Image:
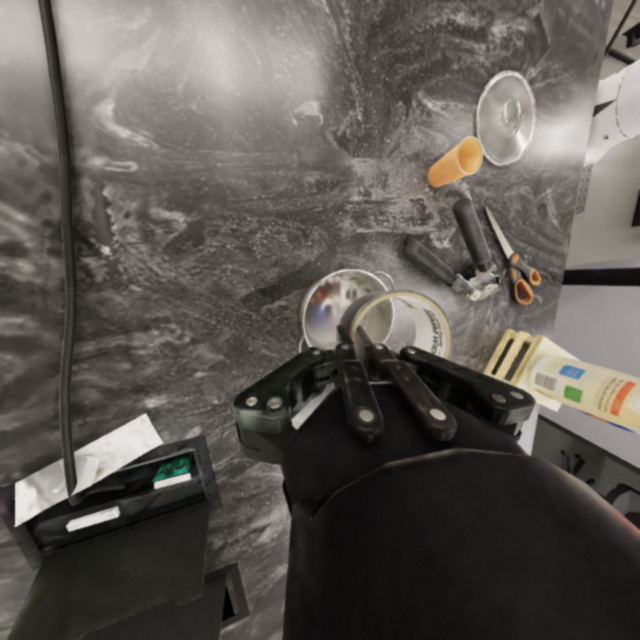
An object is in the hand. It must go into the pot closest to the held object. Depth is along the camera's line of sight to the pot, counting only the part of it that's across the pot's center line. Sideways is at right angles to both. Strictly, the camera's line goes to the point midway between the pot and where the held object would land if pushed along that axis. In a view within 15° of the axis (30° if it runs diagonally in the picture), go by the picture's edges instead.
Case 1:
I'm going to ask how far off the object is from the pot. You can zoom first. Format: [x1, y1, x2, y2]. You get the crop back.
[270, 250, 450, 430]
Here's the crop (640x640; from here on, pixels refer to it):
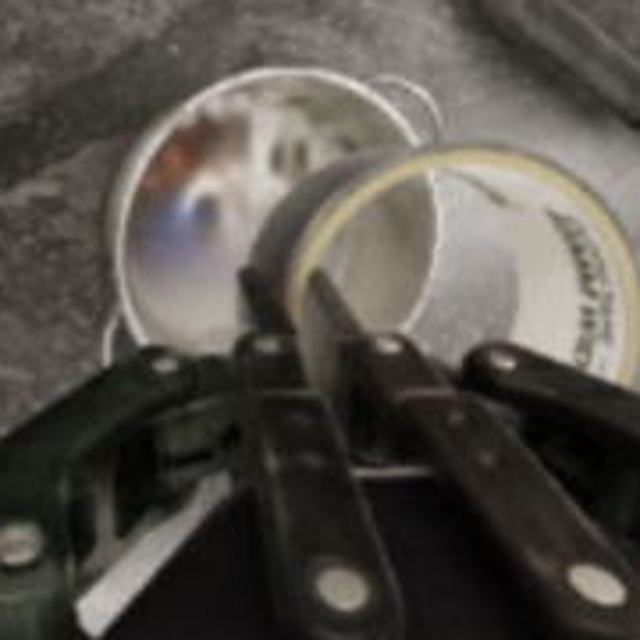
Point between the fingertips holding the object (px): (279, 304)
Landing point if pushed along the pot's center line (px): (319, 265)
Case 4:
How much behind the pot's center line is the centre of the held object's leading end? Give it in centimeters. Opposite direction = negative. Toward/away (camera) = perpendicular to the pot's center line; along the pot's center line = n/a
1.40
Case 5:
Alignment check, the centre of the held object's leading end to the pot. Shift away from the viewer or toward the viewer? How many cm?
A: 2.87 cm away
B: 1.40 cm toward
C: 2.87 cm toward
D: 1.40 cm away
B
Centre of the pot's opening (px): (288, 248)
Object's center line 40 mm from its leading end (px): (447, 328)
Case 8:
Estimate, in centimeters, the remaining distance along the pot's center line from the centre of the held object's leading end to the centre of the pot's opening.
Unclear from this far: probably 2.80 to 5.40 cm. A closer look would settle it.
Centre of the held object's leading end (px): (390, 298)
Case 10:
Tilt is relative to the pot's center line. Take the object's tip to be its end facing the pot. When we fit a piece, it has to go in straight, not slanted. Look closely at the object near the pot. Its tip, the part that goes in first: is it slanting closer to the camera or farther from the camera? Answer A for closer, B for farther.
B
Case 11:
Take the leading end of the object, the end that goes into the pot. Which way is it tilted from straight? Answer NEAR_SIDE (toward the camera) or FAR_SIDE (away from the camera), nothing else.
FAR_SIDE
